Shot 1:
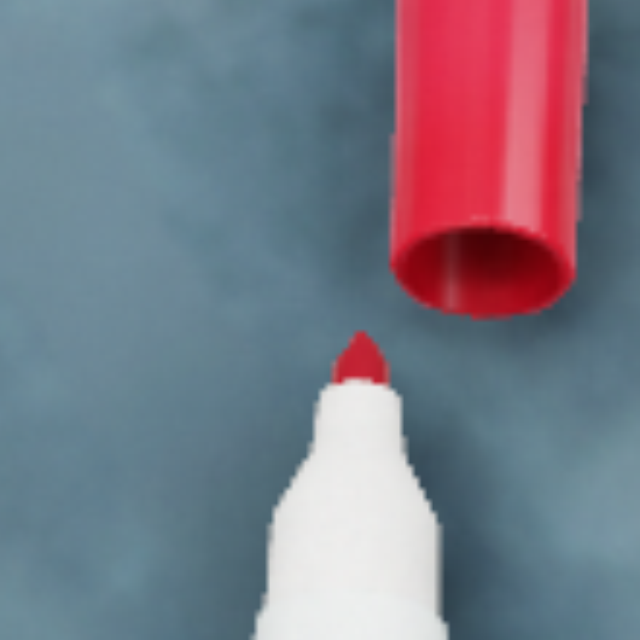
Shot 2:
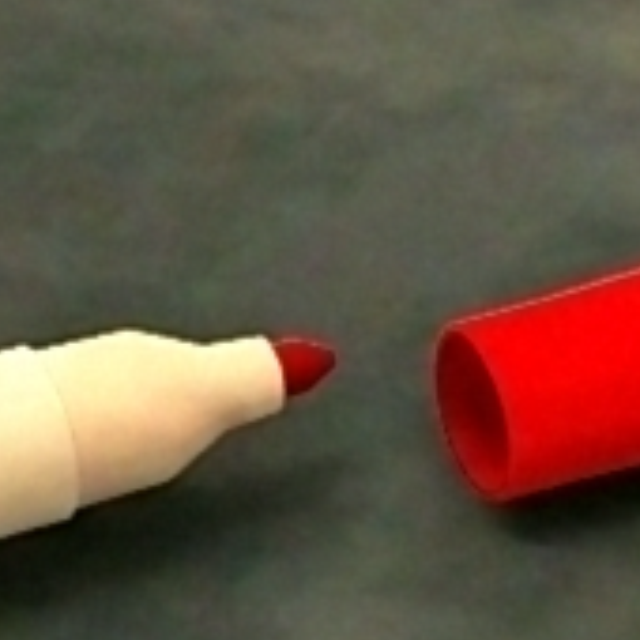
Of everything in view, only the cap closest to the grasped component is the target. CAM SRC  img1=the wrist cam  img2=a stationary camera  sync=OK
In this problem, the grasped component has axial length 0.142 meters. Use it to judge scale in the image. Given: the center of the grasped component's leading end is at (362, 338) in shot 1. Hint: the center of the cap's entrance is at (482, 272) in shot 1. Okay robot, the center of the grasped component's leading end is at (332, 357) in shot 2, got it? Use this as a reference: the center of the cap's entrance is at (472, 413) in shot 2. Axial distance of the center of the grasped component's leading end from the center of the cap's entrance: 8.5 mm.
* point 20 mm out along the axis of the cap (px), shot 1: (473, 482)
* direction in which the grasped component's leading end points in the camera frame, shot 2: [0.88, -0.25, 0.41]
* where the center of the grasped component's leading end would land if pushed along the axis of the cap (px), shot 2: (423, 333)
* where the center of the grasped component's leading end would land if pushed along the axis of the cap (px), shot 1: (368, 251)

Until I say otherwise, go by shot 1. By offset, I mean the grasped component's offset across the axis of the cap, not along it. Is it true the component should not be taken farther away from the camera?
No

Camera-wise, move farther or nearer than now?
Farther

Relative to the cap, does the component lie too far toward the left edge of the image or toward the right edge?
It lies too far toward the left edge.

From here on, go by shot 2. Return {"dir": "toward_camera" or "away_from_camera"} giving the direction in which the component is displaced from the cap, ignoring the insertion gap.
{"dir": "away_from_camera"}

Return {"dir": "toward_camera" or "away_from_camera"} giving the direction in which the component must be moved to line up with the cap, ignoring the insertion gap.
{"dir": "toward_camera"}

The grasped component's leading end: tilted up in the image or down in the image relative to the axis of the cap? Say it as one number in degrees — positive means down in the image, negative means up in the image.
0
